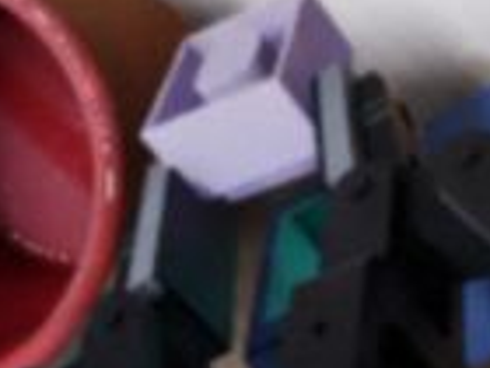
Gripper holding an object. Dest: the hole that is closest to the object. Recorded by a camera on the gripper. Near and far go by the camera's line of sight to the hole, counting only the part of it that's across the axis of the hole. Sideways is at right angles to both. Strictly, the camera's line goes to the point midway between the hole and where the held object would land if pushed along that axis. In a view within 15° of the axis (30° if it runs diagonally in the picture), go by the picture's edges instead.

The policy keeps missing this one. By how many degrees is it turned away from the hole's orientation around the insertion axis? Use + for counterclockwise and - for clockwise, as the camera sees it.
-12°

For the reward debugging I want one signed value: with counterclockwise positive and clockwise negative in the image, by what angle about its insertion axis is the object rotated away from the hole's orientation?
-12°

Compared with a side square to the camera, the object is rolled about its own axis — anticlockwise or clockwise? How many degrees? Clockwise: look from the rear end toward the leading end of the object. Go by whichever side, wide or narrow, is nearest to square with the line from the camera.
33° clockwise

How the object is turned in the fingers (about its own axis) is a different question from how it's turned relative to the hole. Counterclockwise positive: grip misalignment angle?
-13°

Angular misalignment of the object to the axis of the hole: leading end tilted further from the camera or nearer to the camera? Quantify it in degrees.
7° further

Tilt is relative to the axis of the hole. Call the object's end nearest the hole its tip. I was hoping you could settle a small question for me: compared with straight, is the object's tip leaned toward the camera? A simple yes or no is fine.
No

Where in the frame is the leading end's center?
(291,139)

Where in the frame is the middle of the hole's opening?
(349,224)

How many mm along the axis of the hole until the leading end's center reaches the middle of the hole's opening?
23.3 mm

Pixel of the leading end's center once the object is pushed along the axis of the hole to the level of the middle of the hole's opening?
(350,223)

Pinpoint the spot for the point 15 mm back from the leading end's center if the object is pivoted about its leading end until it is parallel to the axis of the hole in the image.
(252,83)
